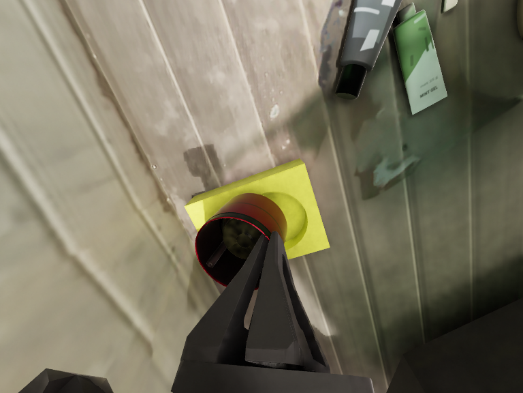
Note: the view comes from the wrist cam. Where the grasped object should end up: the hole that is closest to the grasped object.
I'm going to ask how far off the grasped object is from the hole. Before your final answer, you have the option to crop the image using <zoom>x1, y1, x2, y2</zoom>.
<zoom>140, 120, 350, 330</zoom>
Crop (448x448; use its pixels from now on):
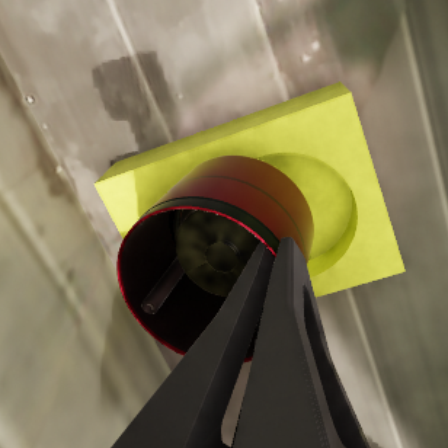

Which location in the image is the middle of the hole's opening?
(285, 220)

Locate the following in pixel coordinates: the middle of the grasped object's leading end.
(242, 222)

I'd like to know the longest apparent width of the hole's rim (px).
143

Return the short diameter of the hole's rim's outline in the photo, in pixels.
128

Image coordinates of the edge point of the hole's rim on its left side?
(213, 217)

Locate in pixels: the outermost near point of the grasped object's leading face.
(242, 154)

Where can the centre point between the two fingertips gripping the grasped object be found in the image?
(282, 247)

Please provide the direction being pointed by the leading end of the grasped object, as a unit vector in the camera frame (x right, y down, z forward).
[0.25, -0.34, 0.91]

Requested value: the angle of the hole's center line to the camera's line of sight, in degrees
27

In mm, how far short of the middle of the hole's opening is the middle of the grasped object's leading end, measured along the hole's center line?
9 mm

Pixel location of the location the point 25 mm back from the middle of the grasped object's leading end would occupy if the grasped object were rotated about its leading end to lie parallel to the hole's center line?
(237, 251)

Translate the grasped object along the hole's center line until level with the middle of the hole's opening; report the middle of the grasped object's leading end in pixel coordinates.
(243, 213)

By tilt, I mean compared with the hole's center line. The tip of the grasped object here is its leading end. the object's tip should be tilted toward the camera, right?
no

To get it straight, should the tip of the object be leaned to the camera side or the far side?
Lean it 2° to the far side.

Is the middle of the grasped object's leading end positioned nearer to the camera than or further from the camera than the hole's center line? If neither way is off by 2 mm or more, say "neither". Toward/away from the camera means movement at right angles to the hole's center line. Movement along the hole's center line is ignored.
Nearer

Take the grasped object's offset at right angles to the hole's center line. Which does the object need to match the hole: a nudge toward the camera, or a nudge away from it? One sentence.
It needs a nudge away from the camera.

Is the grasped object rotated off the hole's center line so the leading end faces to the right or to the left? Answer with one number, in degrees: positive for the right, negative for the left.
13

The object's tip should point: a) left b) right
a

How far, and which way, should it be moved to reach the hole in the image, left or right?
20 mm right

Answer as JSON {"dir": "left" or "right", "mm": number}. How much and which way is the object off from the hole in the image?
{"dir": "left", "mm": 20}

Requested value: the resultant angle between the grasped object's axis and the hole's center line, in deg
13
